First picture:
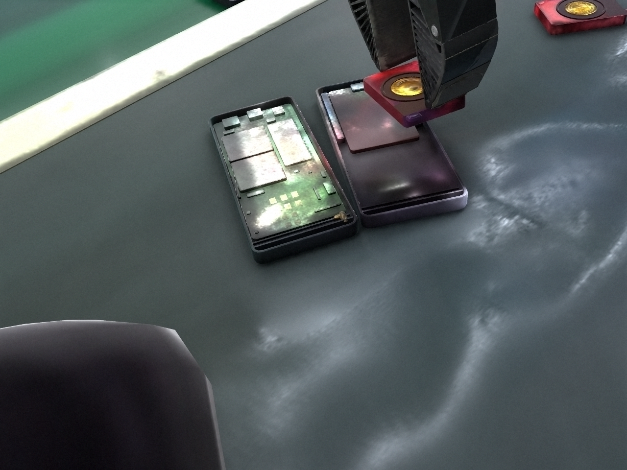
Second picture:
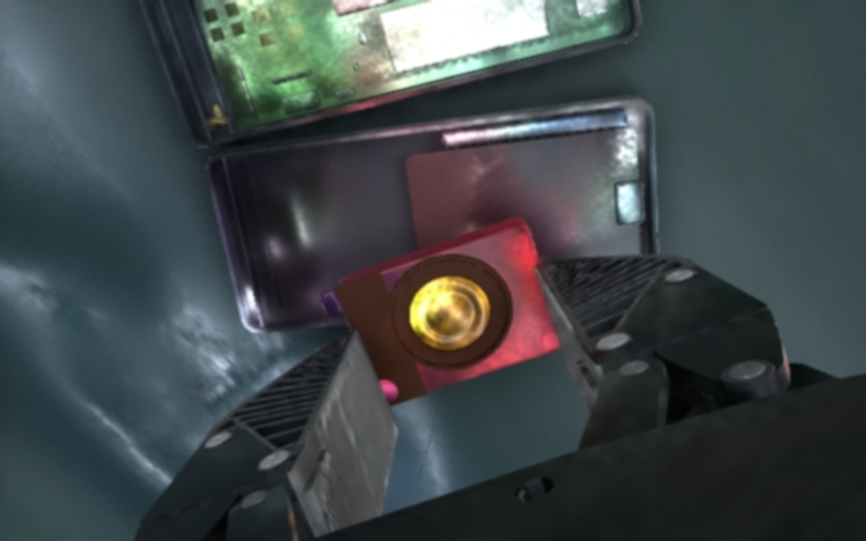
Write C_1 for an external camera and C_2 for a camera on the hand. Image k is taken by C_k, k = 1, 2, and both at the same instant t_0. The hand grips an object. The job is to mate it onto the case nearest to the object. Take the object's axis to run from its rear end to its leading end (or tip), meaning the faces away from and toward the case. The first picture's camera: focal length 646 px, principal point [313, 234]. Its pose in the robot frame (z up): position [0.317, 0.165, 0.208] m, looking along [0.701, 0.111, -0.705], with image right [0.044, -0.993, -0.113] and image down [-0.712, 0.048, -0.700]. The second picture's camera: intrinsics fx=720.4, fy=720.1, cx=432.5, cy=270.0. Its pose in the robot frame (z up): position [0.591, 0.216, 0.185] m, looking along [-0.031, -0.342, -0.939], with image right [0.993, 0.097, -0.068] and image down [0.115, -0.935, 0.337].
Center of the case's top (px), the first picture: [383, 135]
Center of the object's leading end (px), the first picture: [412, 98]
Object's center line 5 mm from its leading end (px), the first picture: [412, 89]
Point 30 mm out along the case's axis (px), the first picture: [380, 84]
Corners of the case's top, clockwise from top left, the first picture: [313, 87], [400, 69], [471, 195], [361, 219]
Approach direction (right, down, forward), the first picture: [0.11, 0.70, 0.70]
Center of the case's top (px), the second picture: [432, 225]
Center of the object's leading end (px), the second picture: [450, 307]
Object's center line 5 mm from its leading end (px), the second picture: [451, 315]
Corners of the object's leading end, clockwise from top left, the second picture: [334, 278], [522, 213], [562, 336], [383, 395]
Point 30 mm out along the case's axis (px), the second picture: [423, 263]
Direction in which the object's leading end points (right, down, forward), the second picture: [-0.02, -0.30, 0.95]
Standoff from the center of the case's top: 16 mm
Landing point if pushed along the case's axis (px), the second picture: [453, 284]
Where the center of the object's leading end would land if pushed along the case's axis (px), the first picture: [412, 125]
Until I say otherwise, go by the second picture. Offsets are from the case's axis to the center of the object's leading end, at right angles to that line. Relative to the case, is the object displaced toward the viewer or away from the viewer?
Away from the viewer
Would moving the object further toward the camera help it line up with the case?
Yes
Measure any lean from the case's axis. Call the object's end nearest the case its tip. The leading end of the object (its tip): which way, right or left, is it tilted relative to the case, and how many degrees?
Left, 4°
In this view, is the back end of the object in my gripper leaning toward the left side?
No
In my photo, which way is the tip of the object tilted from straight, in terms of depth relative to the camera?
Away from the camera
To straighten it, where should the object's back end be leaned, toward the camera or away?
It should be leaned away from the camera.
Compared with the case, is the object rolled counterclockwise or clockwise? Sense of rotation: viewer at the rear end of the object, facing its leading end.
Counterclockwise
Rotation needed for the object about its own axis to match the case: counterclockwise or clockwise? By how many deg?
Clockwise, 12 degrees
